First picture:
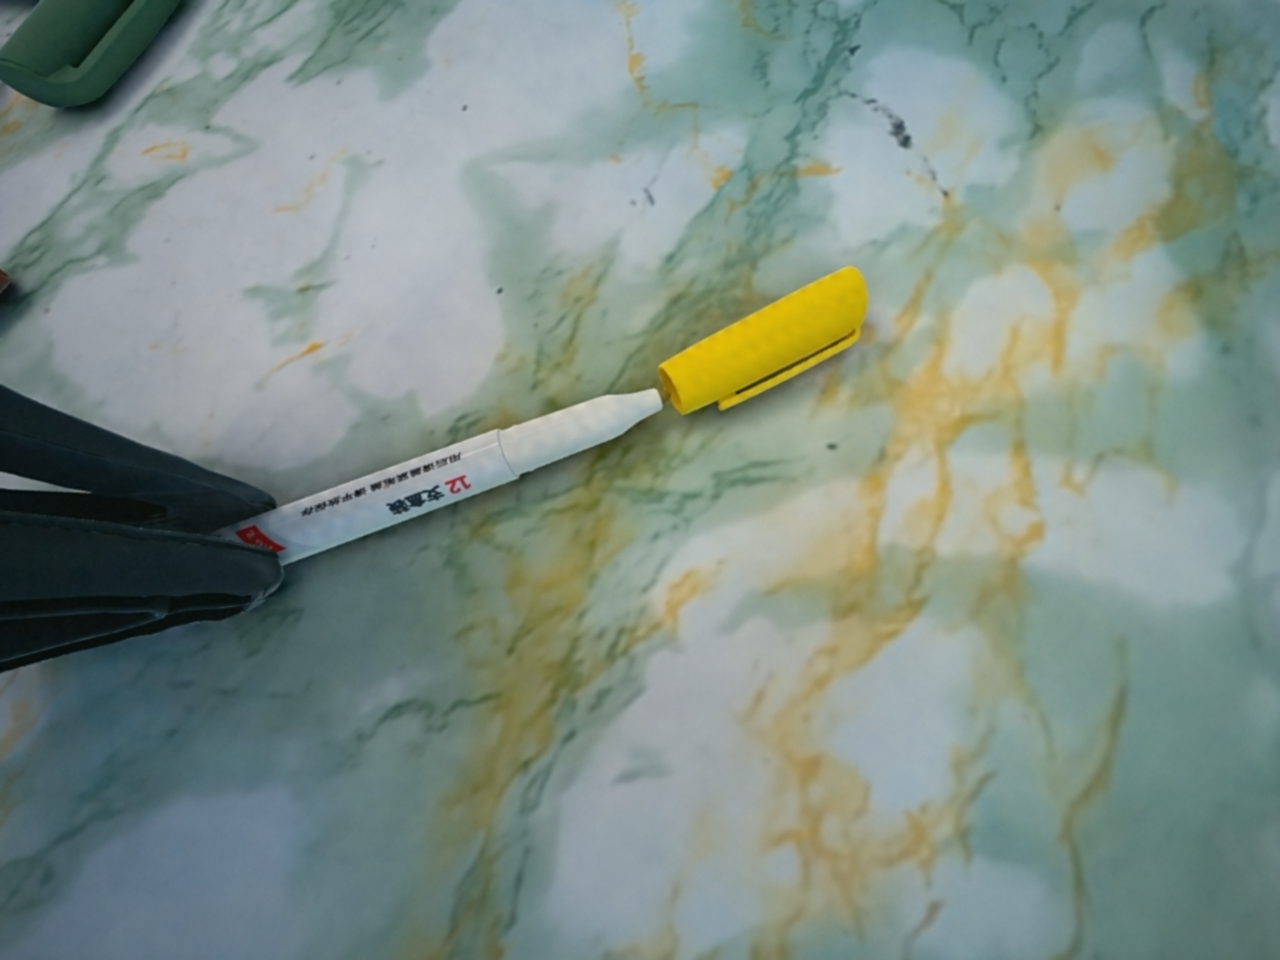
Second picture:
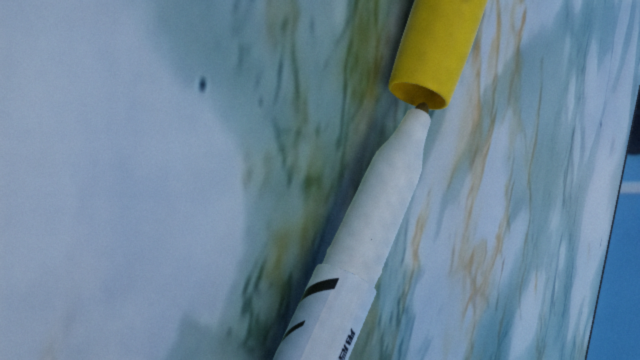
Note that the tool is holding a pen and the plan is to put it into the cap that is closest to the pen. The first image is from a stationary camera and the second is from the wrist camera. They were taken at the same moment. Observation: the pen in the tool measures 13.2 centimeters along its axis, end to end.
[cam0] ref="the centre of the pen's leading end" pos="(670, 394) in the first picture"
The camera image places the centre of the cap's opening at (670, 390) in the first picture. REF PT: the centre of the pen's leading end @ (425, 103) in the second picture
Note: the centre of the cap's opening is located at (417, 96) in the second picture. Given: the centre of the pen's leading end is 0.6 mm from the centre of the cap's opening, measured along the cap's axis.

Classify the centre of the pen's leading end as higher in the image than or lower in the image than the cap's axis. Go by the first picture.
Lower

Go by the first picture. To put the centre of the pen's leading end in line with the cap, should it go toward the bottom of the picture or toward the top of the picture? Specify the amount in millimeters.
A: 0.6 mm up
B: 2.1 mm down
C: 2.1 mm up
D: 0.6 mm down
A

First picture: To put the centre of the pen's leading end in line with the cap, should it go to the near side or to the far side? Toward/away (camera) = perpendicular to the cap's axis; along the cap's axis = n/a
Far side

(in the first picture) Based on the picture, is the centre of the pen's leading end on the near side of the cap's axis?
Yes

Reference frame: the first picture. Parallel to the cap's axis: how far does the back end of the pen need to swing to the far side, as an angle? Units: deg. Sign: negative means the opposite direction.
-4.0

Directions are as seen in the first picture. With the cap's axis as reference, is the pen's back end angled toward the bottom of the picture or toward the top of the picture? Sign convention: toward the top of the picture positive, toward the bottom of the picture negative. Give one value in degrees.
7.0

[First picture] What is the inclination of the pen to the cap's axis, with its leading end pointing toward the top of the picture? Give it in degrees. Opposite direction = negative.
-7.0
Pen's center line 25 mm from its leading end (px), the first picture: (547, 439)
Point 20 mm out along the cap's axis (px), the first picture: (578, 437)
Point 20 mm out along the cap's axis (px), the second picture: (379, 207)
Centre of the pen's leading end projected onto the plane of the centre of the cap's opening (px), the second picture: (426, 99)
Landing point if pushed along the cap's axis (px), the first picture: (673, 392)

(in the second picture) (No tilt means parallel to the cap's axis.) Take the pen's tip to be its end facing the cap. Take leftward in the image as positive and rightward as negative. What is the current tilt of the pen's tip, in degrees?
-4.6°
